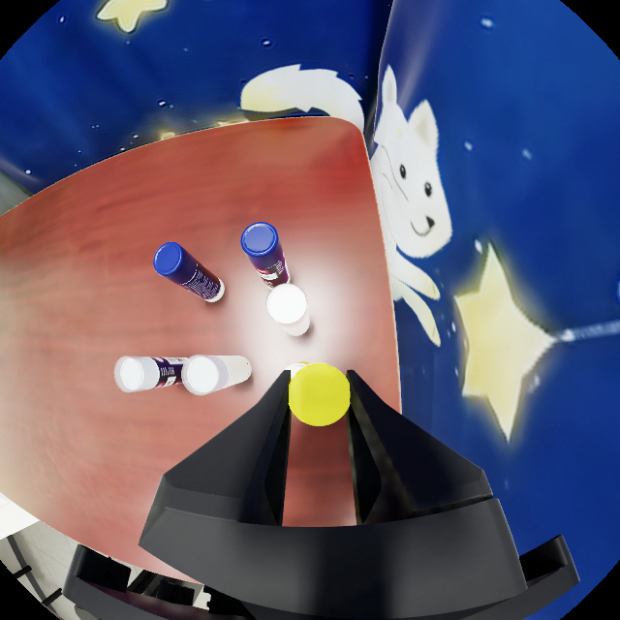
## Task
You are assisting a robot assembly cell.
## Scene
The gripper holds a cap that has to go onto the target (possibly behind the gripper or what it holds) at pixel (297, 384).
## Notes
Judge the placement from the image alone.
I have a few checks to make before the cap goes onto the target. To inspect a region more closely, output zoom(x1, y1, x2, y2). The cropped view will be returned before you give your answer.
zoom(240, 320, 370, 450)
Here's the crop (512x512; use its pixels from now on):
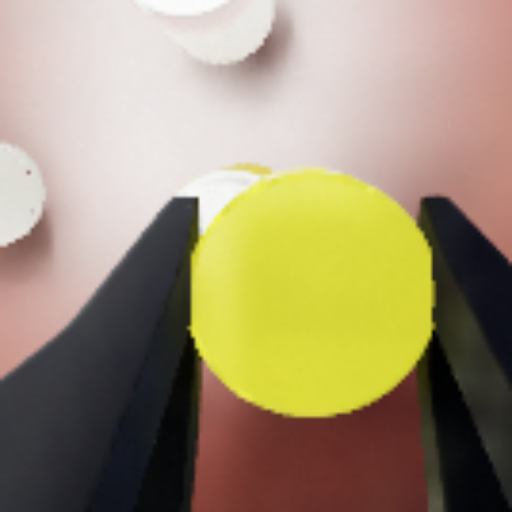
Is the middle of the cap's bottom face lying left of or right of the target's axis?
right
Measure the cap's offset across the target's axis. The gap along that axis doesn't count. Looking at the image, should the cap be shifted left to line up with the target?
Yes
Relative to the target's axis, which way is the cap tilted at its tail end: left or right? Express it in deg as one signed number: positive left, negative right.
0.0
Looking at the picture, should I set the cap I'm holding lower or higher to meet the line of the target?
lower
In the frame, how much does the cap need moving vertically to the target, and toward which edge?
1.7 mm, toward the bottom edge
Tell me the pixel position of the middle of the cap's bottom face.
(307, 268)
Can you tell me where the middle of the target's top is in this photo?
(225, 254)
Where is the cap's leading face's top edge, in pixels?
(307, 167)
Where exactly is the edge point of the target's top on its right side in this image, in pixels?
(300, 254)
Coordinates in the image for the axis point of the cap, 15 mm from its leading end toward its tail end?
(310, 284)
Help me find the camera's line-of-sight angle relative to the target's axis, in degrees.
6.9
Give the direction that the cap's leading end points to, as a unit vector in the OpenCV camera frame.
[0.01, 0.17, 0.99]
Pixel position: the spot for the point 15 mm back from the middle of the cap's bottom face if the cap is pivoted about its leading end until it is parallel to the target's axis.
(309, 285)
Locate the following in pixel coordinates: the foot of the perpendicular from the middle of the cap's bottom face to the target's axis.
(210, 281)
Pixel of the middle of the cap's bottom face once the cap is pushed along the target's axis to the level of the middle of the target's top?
(303, 243)
